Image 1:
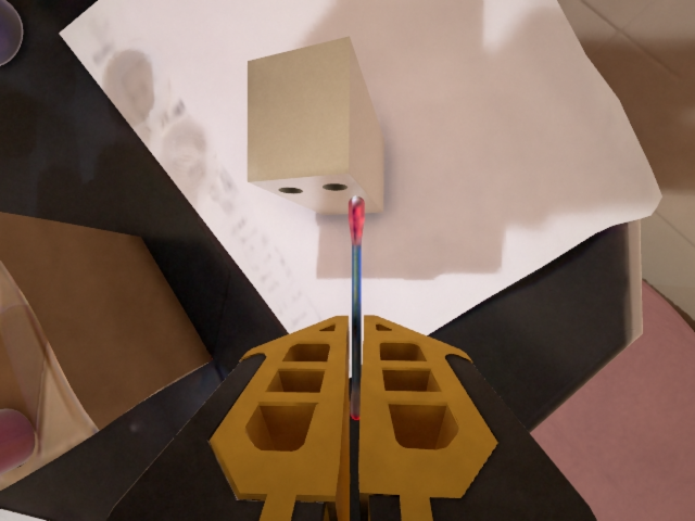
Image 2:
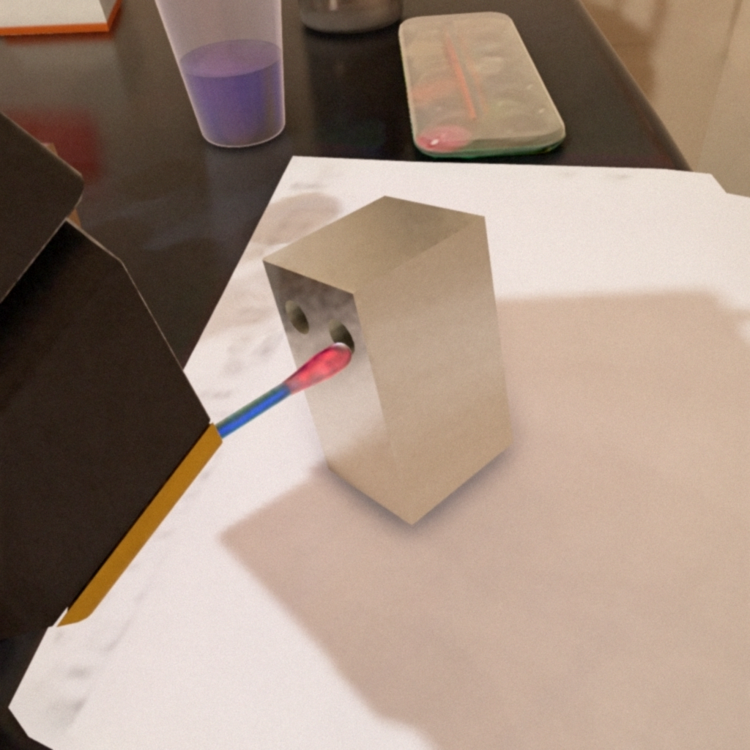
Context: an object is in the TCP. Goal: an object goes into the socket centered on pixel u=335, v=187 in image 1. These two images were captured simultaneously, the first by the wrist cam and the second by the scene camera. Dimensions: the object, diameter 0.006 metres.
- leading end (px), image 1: (356, 196)
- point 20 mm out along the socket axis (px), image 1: (334, 240)
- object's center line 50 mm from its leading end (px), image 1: (356, 334)
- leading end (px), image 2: (348, 349)
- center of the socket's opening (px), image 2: (341, 337)
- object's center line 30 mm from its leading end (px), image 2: (238, 419)
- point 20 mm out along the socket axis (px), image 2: (273, 378)
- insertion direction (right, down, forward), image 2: [0.74, -0.49, 0.46]
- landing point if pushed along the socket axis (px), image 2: (363, 340)
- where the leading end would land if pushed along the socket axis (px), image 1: (356, 184)
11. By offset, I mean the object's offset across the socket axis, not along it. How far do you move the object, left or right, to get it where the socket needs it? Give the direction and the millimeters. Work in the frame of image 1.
7.9 mm left
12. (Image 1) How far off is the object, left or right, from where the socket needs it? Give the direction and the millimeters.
7.9 mm right
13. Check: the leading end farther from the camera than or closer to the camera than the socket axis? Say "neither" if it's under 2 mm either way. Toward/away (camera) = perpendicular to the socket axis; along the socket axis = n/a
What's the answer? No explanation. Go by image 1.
closer
